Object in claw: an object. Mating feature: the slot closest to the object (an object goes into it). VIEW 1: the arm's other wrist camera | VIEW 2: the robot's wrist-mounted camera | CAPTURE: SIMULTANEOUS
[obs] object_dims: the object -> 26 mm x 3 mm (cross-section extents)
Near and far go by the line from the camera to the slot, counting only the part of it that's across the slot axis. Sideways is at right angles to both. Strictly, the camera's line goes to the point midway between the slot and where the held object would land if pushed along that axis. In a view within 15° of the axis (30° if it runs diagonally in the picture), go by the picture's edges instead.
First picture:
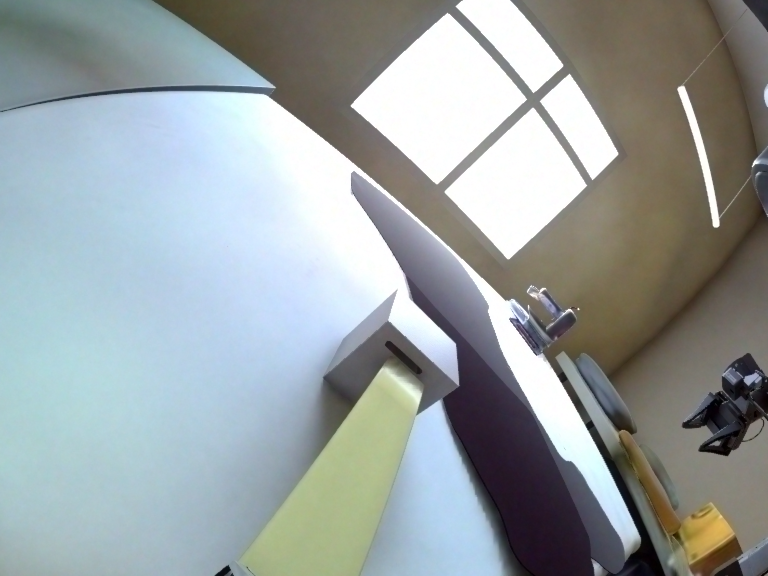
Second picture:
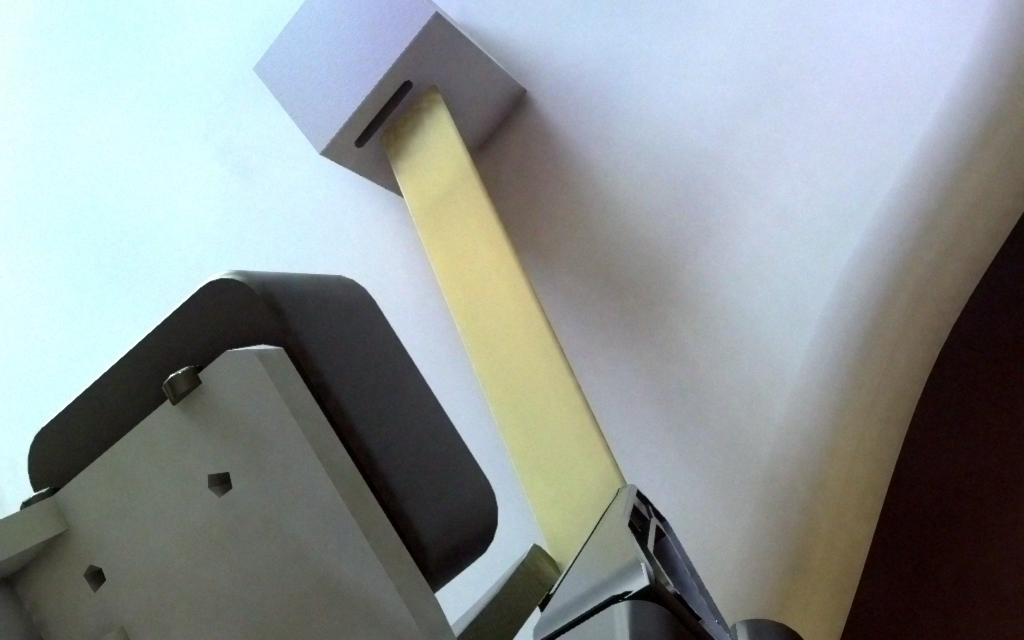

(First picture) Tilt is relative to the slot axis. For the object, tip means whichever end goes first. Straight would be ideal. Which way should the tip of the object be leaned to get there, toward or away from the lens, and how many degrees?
Toward the lens, 12°

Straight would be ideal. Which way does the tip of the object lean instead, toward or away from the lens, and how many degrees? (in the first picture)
Away from the lens, 12°

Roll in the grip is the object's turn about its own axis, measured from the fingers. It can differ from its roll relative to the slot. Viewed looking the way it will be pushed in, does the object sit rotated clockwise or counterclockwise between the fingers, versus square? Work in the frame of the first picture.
counterclockwise

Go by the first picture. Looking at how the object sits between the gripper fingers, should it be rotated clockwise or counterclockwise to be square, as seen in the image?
Clockwise

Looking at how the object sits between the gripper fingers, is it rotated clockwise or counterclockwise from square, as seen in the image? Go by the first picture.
Counterclockwise

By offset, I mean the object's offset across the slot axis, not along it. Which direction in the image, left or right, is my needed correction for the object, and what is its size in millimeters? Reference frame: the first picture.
Left, 2.9 mm

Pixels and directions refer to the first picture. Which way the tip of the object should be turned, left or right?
It should be turned to the left.

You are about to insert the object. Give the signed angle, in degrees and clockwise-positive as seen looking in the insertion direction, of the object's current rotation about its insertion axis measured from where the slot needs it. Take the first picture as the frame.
-5°

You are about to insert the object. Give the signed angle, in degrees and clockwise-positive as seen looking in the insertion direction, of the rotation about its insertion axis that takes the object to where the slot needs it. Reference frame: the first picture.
+5°

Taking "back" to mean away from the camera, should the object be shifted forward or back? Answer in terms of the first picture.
forward
